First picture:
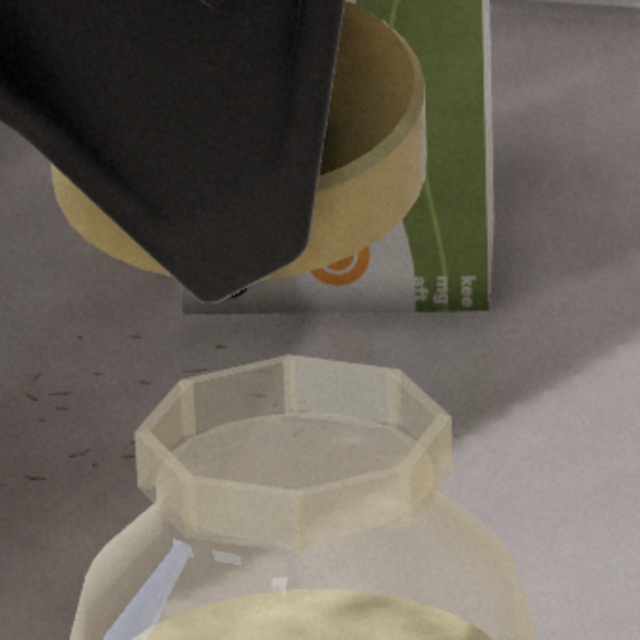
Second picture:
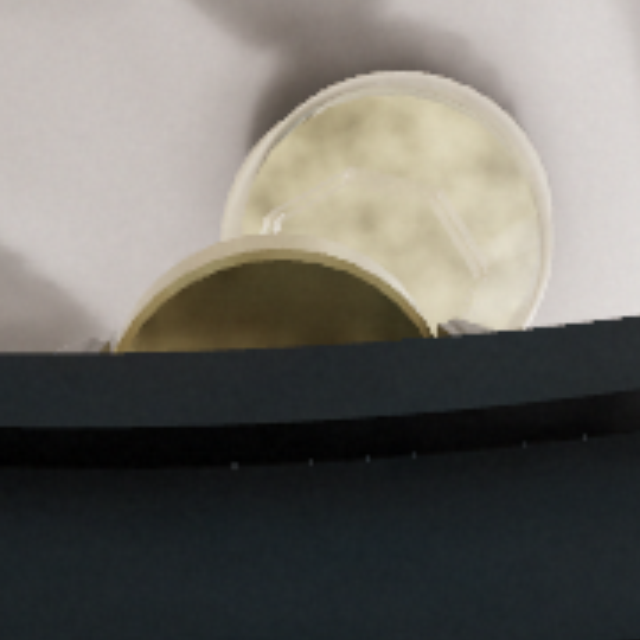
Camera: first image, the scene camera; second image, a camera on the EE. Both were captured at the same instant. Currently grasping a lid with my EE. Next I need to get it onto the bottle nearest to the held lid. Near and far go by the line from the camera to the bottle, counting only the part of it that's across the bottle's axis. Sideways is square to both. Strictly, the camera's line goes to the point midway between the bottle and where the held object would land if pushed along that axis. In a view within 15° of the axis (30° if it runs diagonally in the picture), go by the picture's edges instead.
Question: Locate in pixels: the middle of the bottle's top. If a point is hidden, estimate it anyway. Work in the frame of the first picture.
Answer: [293, 424]
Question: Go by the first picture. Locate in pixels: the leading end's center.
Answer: [239, 167]
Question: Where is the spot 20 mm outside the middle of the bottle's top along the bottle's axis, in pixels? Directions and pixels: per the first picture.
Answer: [285, 242]
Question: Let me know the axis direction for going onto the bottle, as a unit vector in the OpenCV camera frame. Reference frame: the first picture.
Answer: [0.05, 0.86, 0.50]
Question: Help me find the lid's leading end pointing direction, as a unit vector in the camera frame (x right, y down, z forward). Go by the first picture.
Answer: [0.05, 0.74, 0.67]
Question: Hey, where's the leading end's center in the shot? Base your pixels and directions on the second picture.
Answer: [274, 387]
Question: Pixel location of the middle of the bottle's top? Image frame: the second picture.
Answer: [363, 291]
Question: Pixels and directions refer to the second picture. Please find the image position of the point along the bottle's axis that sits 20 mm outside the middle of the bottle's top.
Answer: [341, 334]
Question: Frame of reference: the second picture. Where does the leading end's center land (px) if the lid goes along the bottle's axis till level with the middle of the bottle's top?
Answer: [310, 327]
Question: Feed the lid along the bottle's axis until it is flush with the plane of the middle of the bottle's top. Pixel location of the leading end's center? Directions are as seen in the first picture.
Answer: [249, 392]
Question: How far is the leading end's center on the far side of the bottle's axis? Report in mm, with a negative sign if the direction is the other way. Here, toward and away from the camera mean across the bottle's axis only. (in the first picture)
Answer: 7.5
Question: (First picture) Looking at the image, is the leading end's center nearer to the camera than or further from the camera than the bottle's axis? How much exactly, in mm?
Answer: Further, 7.5 mm
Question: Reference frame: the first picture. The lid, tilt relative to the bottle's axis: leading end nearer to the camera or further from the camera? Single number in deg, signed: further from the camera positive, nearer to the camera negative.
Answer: 12
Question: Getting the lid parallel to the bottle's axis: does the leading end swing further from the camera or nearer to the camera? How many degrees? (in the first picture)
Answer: Nearer, 12 degrees
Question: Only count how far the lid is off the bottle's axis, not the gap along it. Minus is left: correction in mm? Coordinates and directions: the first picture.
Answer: 4.2 mm
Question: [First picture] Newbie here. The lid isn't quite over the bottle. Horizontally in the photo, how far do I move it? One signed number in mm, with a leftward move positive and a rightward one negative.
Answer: -4.2 mm
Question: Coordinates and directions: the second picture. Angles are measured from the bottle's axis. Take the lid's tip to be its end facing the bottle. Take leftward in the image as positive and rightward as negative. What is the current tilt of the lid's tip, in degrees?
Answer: 10°
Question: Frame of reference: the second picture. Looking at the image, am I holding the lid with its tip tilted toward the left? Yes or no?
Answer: Yes
